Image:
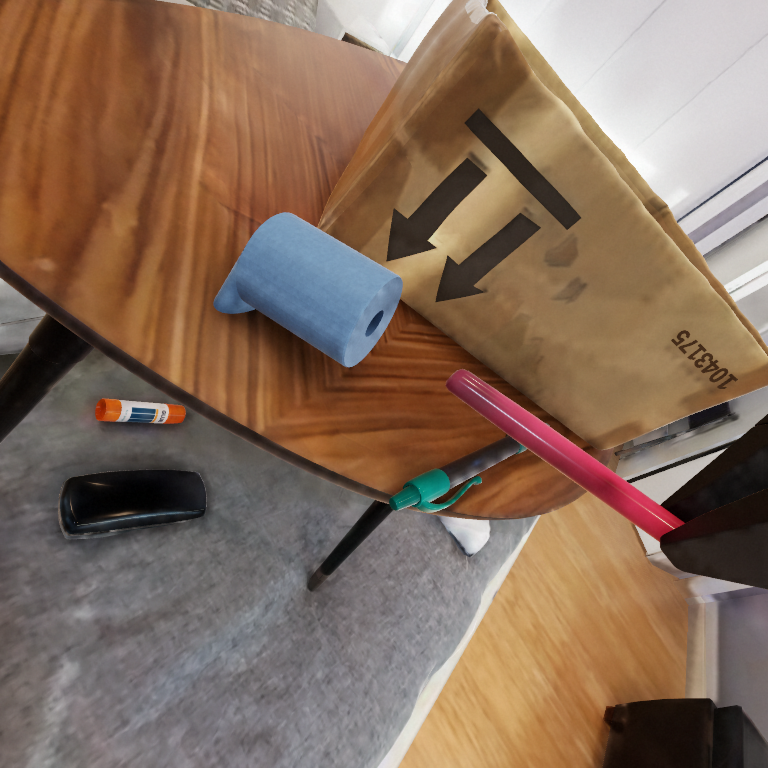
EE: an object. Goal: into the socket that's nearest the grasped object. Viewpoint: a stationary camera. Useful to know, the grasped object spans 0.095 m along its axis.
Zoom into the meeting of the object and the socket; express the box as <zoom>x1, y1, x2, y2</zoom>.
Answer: <zoom>300, 230, 570, 500</zoom>
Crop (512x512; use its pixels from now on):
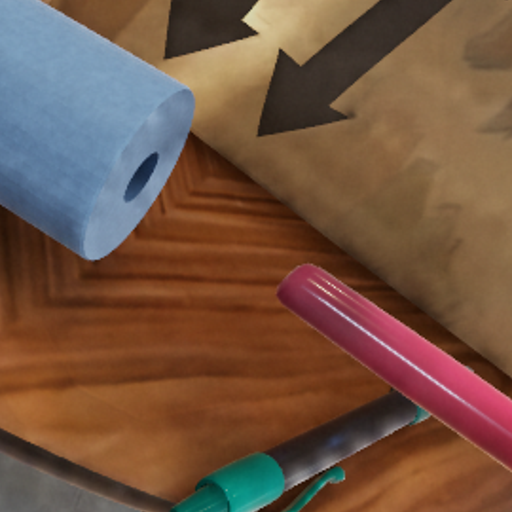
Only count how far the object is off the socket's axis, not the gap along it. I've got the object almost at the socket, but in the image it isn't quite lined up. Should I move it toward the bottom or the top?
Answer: top
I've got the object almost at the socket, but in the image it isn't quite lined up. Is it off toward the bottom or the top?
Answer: bottom
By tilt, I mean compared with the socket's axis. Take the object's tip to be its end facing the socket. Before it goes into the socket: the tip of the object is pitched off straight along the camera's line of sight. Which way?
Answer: Toward the lens
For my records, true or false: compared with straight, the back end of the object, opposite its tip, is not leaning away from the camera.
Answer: False
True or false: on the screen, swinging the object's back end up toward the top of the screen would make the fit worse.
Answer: False
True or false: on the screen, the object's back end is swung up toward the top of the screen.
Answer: False
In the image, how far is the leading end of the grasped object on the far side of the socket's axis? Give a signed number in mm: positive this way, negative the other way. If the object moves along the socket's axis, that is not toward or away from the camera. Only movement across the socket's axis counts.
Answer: 2
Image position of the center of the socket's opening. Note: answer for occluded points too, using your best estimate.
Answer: (141, 177)
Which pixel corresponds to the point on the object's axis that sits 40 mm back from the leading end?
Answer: (481, 417)
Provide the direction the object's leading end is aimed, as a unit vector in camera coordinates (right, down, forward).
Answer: [-0.80, -0.59, 0.12]
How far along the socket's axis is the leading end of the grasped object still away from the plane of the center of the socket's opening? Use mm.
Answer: 30 mm
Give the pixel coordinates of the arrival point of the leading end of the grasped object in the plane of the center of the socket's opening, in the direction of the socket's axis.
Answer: (138, 186)
